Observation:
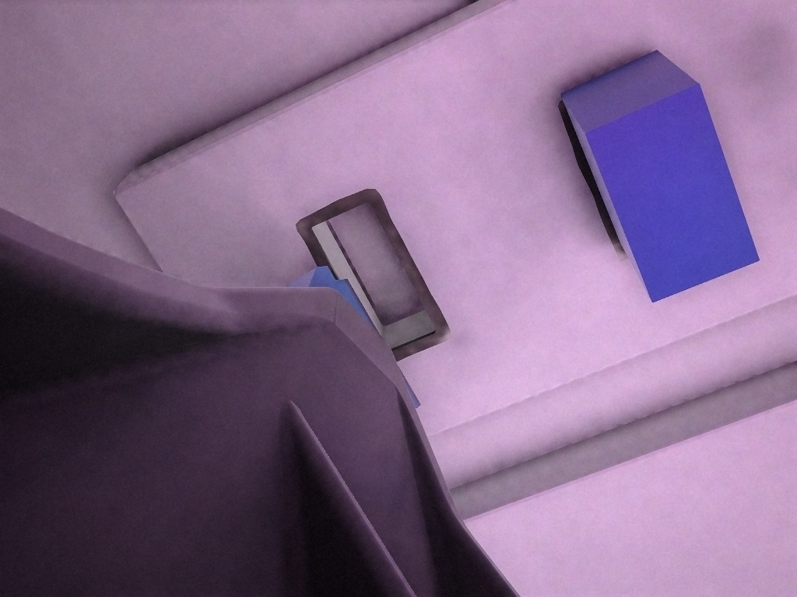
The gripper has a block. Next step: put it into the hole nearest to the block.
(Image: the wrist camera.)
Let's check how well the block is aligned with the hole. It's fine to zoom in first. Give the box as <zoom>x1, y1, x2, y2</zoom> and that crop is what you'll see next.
<zoom>140, 100, 590, 550</zoom>
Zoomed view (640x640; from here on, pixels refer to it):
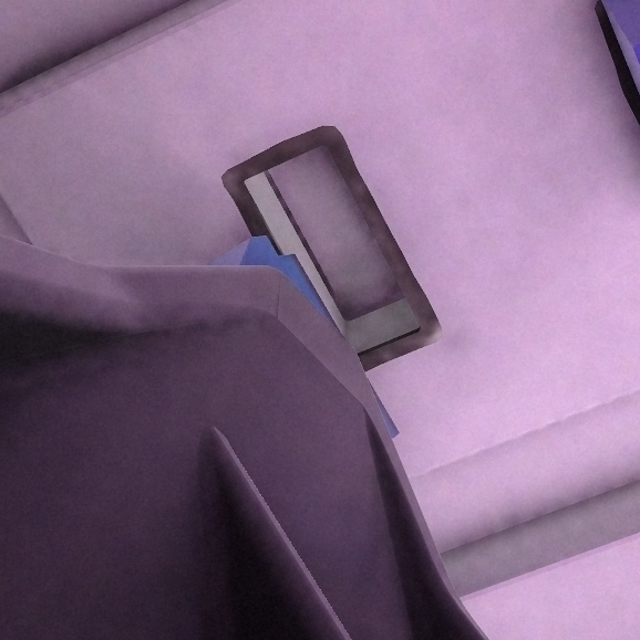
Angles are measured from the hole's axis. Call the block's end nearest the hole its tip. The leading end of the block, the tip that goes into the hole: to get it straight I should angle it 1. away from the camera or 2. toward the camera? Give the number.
2
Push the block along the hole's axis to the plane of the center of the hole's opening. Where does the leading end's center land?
[321, 325]
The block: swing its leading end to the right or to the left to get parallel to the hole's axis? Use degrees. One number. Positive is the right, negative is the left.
-17
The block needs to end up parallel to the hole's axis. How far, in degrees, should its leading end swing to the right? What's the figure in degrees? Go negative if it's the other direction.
-17
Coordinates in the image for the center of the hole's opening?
[334, 257]
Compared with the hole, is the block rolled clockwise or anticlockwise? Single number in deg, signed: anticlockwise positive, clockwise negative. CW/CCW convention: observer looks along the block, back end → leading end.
+9
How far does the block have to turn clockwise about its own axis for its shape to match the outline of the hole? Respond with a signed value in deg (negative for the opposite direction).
+9
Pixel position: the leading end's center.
[317, 360]
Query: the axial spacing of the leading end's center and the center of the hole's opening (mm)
6.7 mm
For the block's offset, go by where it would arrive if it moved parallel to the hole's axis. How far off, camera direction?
7.1 mm too far from the camera.
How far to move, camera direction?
7.1 mm toward the camera.
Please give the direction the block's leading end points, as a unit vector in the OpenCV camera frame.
[0.27, -0.07, 0.96]
